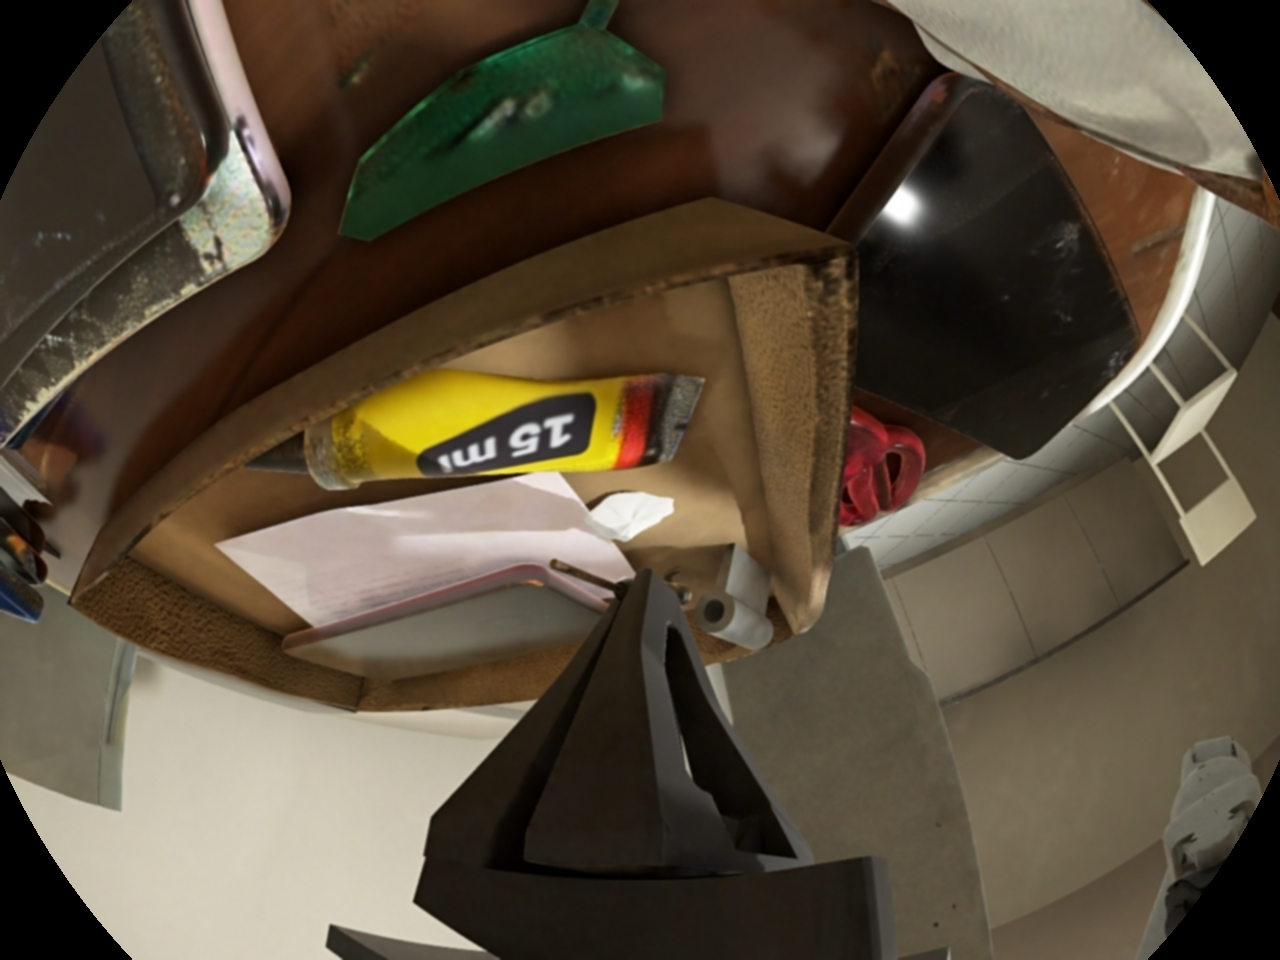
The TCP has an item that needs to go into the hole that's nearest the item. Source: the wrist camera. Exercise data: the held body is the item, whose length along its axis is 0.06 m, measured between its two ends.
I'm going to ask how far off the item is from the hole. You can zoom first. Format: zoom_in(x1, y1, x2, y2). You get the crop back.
zoom_in(650, 540, 750, 640)
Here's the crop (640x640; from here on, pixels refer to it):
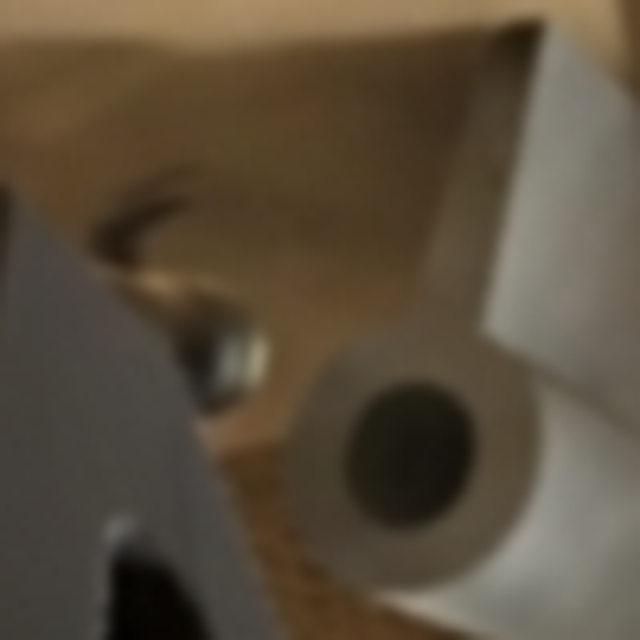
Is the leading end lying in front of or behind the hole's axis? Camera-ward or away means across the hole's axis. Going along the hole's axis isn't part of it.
behind
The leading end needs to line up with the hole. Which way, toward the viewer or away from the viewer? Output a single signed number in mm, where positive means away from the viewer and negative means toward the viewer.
-2.2
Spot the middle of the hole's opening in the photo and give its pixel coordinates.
(409, 455)
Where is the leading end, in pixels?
(204, 352)
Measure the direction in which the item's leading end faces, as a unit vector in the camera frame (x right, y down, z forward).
[0.49, 0.27, 0.83]
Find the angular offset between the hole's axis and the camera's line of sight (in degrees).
27
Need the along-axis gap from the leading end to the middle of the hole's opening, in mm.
19.2
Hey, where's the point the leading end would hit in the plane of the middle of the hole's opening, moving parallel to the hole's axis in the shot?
(376, 439)
